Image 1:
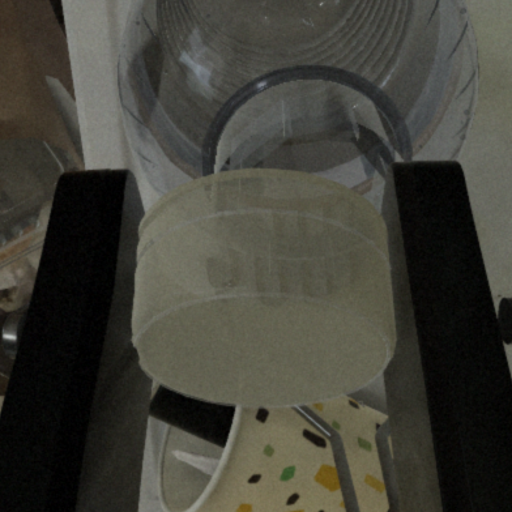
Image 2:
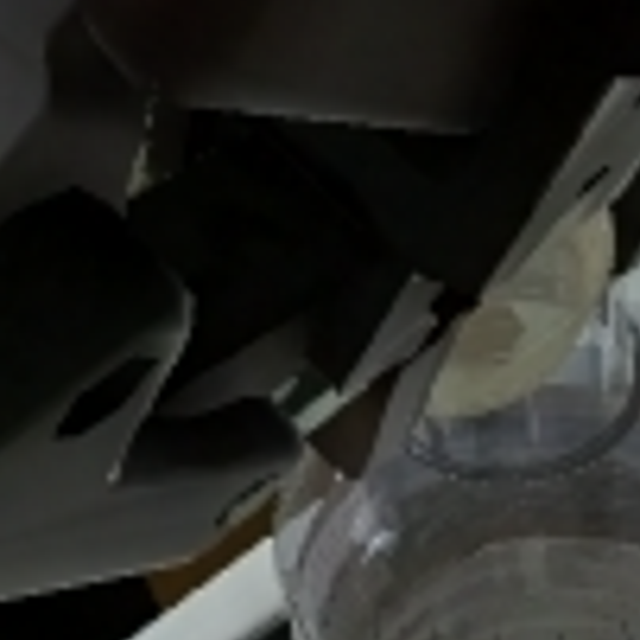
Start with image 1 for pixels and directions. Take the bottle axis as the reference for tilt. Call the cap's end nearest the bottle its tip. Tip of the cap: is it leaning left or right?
Right.

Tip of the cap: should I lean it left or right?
Left.

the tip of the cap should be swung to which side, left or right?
left

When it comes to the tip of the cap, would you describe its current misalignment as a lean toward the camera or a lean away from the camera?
Toward

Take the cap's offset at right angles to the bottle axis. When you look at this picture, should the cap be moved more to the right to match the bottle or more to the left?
right
